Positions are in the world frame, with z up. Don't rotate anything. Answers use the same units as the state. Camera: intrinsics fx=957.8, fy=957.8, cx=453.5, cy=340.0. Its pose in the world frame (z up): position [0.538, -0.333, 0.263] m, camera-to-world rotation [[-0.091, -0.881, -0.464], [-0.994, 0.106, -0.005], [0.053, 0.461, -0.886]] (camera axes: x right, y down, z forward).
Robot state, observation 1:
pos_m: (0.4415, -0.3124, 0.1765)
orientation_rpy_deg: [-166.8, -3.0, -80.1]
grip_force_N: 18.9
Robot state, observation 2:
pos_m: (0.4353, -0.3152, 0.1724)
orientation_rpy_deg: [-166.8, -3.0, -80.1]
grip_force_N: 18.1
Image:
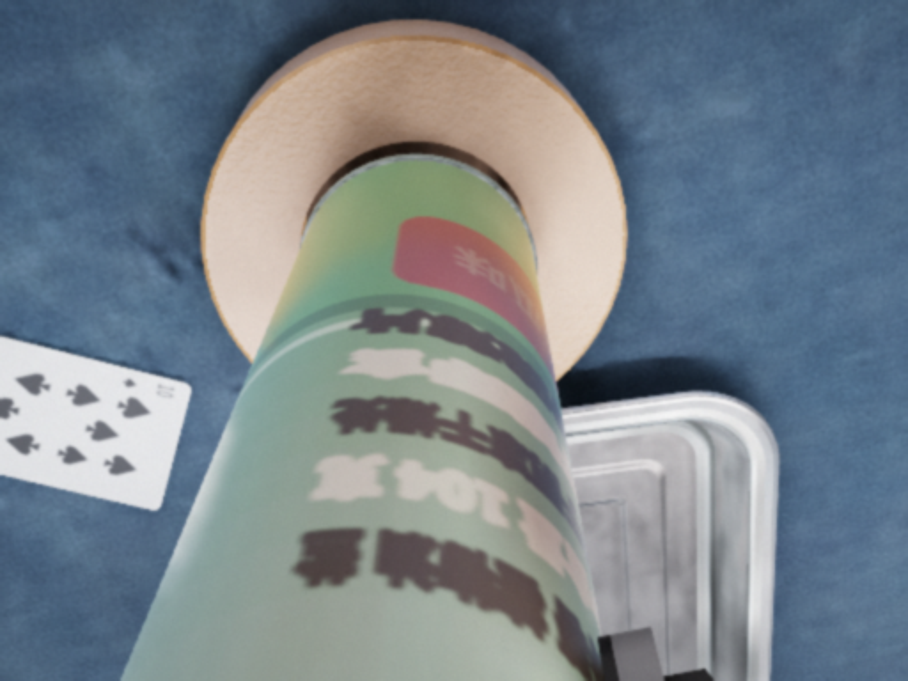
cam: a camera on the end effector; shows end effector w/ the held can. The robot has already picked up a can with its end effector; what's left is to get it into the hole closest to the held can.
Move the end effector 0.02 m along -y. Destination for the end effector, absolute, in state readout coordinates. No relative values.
(0.4353, -0.3352, 0.1724)
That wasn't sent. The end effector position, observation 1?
(0.4415, -0.3124, 0.1765)
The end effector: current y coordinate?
-0.3152 m
